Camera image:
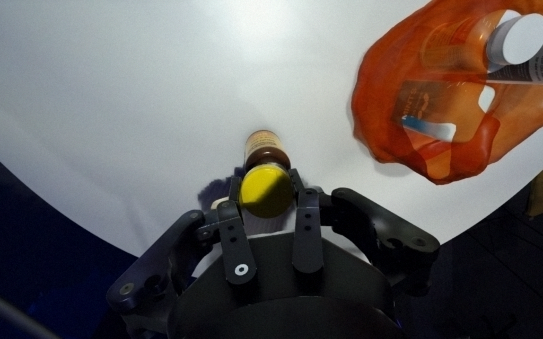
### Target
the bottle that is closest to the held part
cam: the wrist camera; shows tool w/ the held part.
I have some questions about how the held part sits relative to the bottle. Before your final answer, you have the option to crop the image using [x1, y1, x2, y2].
[210, 110, 330, 230]
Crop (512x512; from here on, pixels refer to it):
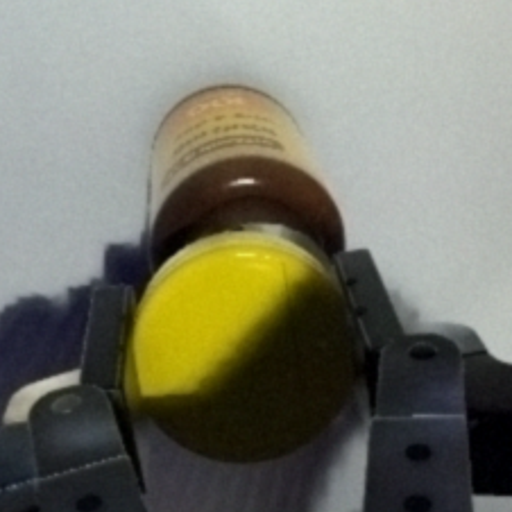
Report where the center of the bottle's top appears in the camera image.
[258, 298]
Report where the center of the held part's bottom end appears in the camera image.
[242, 334]
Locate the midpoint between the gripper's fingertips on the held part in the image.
[239, 313]
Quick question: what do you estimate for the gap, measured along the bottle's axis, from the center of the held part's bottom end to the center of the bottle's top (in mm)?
36.5
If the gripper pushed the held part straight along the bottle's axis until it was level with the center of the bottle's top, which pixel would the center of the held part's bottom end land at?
[229, 256]
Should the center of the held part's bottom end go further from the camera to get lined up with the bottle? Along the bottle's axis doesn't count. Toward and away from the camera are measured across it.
Yes
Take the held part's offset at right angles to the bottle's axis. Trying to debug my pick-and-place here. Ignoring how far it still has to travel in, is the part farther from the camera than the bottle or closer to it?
Closer
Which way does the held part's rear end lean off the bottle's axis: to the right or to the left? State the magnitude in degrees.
0 deg
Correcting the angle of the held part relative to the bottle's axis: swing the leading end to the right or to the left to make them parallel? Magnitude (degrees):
0 deg
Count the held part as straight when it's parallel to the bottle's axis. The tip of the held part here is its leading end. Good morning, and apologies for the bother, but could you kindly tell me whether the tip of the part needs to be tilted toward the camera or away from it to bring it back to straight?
Toward
